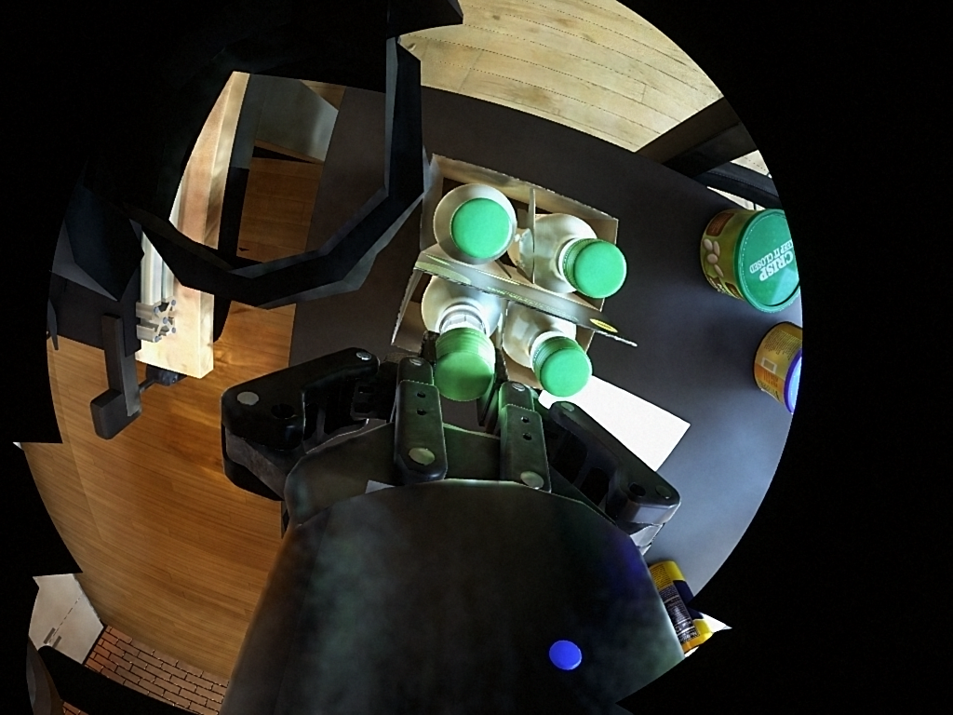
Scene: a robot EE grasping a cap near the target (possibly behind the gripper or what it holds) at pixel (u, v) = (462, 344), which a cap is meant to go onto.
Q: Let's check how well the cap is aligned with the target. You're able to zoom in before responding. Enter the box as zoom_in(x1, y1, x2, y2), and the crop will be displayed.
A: zoom_in(390, 280, 510, 400)
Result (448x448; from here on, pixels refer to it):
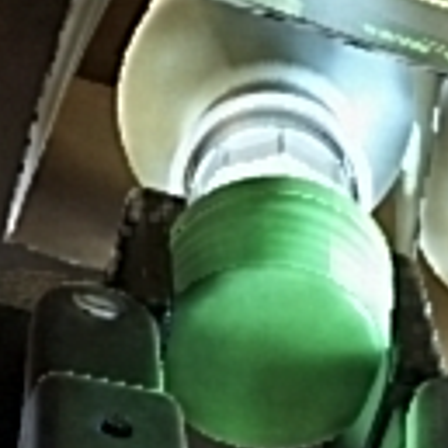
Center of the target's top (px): (271, 238)
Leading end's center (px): (275, 271)
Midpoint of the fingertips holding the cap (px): (253, 293)
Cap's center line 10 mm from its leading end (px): (271, 323)
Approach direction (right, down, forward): [-0.04, -0.34, 0.94]
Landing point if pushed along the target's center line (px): (275, 250)
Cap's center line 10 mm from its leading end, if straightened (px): (277, 302)
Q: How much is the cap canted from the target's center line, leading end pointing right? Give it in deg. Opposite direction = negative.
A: 4
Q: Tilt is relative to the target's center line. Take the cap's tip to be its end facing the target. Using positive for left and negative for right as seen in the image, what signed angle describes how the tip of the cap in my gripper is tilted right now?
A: -4°
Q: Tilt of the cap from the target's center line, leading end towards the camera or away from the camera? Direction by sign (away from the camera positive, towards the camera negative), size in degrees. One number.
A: -15
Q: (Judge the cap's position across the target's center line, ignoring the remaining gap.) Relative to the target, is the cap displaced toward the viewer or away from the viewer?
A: Away from the viewer
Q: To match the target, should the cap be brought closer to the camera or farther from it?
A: Closer
